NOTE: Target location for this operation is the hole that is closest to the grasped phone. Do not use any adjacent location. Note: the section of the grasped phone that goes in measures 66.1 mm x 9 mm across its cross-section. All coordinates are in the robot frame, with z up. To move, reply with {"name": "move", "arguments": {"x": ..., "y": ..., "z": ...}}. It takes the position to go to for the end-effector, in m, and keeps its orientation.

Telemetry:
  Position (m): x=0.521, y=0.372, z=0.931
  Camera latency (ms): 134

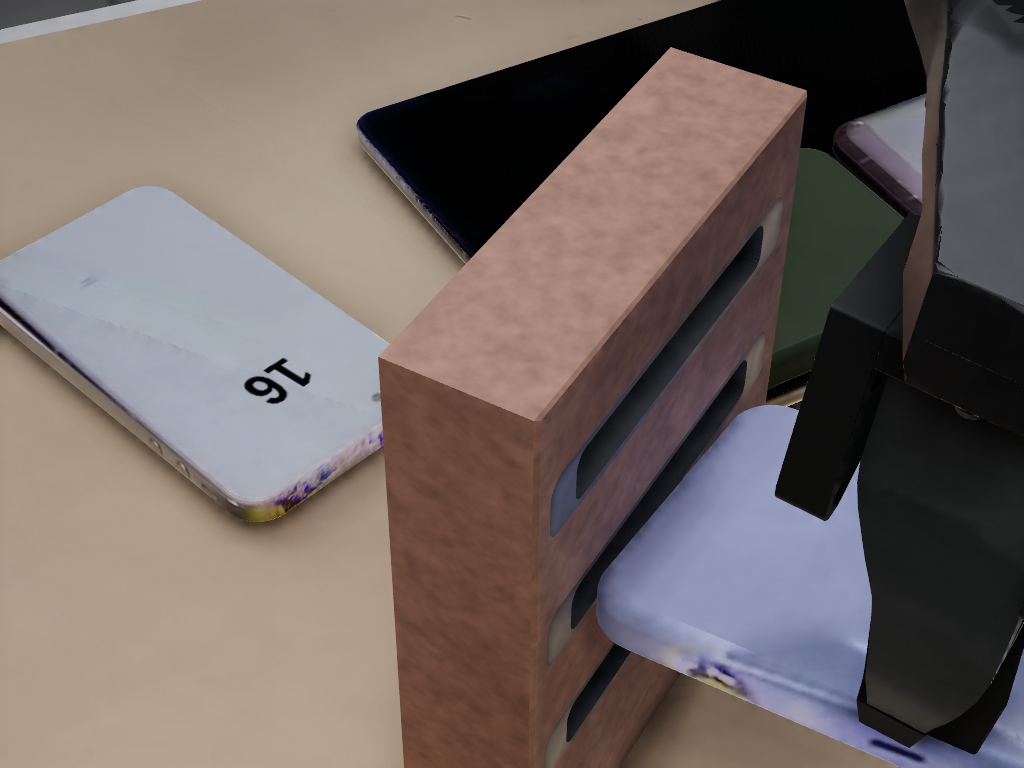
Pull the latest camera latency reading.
134 ms
